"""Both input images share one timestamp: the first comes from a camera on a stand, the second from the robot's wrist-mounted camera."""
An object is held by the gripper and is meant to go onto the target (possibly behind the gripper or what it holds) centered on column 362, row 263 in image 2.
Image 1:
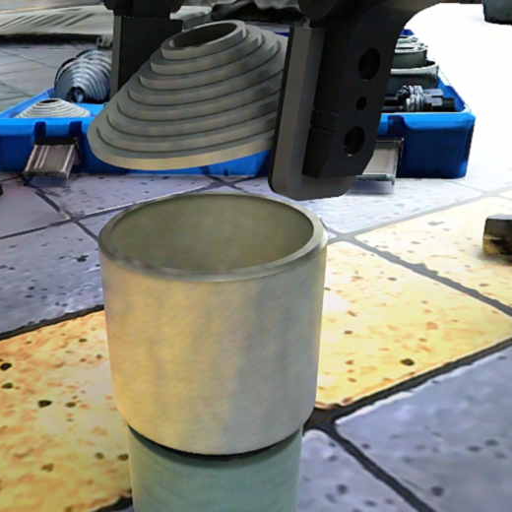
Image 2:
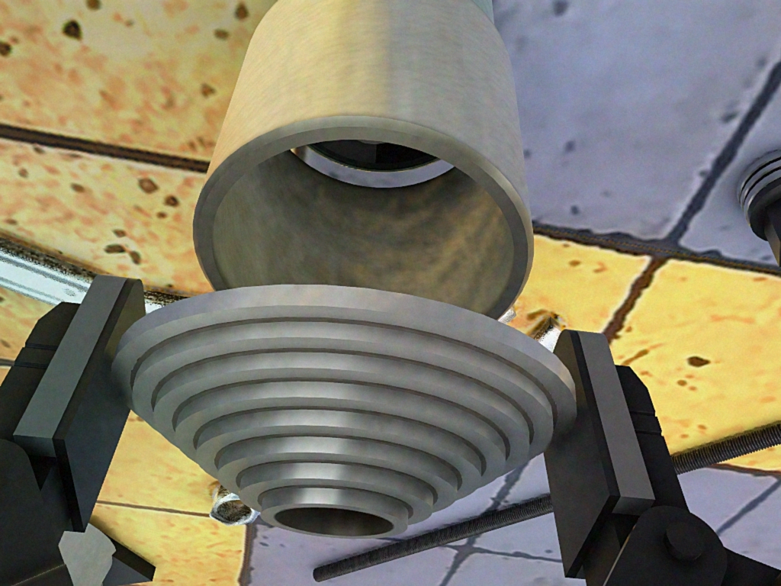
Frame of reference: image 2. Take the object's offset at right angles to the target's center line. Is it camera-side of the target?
Yes.

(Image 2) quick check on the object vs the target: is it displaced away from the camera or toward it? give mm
toward the camera, 3.5 mm

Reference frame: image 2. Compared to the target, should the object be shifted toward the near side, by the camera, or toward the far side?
Toward the far side, 3.5 mm.

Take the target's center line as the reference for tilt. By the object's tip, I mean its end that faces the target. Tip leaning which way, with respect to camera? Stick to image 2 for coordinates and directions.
Toward the camera.

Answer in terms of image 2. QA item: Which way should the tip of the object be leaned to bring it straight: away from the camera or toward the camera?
The tip should be leaned 12° away from the camera.

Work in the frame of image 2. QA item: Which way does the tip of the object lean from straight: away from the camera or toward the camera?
The tip leans 12° toward the camera.
